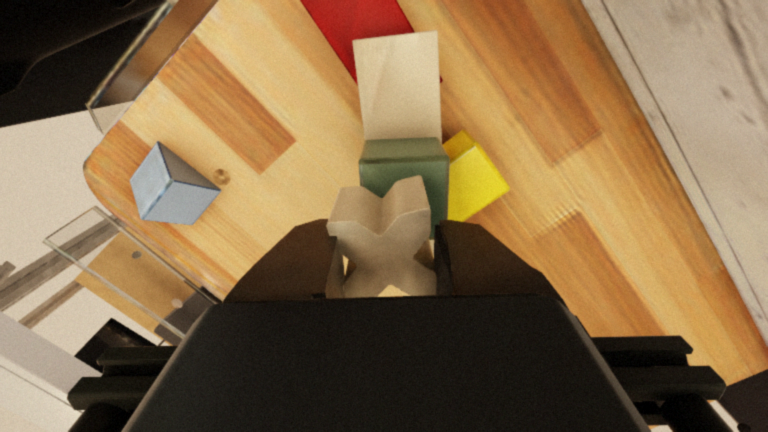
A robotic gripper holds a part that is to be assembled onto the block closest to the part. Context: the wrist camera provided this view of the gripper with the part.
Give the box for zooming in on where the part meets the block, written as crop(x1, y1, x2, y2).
crop(280, 100, 500, 320)
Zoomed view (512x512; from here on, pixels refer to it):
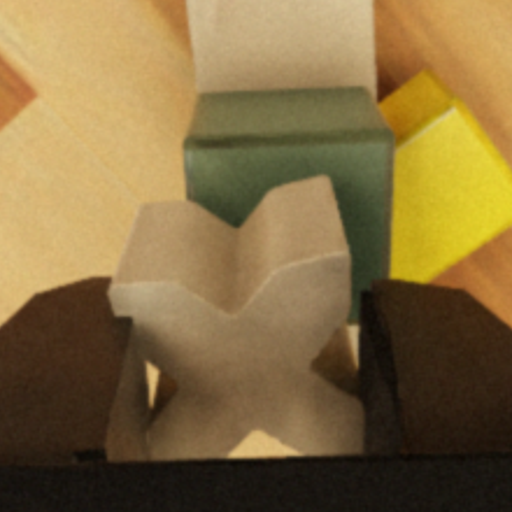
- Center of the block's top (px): (290, 238)
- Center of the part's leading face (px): (247, 276)
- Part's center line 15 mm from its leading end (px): (246, 332)
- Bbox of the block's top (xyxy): [180, 130, 397, 334]
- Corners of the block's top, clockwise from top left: (180, 138), (397, 130), (390, 327), (195, 334)
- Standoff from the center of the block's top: 9.8 mm
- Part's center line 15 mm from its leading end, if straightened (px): (247, 332)
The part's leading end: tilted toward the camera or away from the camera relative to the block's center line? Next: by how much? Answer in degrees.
0°
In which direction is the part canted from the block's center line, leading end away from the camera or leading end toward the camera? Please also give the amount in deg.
0°
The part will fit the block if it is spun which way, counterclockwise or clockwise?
clockwise
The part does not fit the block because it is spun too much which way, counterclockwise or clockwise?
counterclockwise
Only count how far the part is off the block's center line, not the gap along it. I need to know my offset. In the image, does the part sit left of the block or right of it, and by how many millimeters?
Left of it, 6.2 mm
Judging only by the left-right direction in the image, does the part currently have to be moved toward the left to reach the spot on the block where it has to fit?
No
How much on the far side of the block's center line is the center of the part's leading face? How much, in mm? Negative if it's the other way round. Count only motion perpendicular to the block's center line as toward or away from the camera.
+1.0
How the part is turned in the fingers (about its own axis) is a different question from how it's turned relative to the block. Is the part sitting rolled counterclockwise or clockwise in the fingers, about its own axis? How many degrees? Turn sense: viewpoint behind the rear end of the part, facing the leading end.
Counterclockwise, 7°
